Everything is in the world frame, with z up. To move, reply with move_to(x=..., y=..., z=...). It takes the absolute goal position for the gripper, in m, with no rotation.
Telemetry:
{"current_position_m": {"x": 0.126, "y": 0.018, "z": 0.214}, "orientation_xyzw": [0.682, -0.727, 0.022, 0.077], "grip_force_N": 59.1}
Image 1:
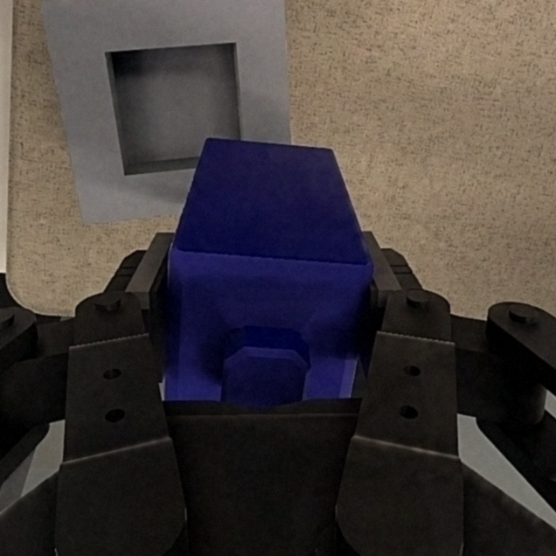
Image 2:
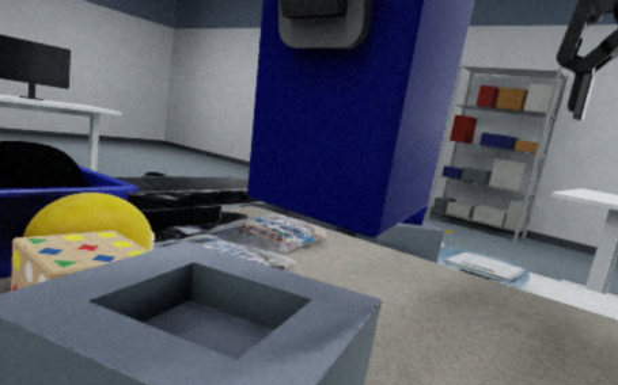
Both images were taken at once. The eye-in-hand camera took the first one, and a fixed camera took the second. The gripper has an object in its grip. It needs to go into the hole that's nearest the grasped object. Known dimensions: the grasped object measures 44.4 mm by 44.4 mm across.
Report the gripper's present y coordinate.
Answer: 0.018 m
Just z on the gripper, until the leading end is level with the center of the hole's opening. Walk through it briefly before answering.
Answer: Now at {"x": 0.126, "y": 0.018, "z": 0.214}
Move by {"x": 0.000, "y": 0.000, "z": -0.035}
x: 0.126 + 0.000 = 0.126
y: 0.018 + 0.000 = 0.018
z: 0.214 - 0.035 = 0.179
Answer: move_to(x=0.126, y=0.018, z=0.179)
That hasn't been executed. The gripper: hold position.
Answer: move_to(x=0.126, y=0.018, z=0.214)
